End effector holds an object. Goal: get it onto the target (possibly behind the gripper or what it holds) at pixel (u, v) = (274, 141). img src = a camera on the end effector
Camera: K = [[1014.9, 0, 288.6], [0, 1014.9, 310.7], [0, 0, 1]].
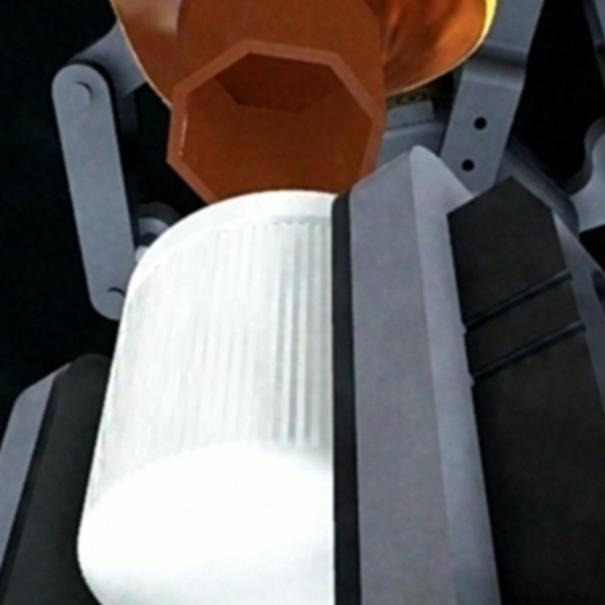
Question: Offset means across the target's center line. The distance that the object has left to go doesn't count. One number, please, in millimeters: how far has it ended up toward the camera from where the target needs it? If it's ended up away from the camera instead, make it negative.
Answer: -1.9 mm

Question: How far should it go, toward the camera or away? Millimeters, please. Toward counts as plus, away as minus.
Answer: +1.9 mm

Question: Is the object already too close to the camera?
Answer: No

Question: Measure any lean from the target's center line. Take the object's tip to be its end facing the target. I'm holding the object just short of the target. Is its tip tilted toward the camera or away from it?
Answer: Toward the camera.

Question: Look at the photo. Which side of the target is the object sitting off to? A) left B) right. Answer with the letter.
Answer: B

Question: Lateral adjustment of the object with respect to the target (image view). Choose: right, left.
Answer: Left
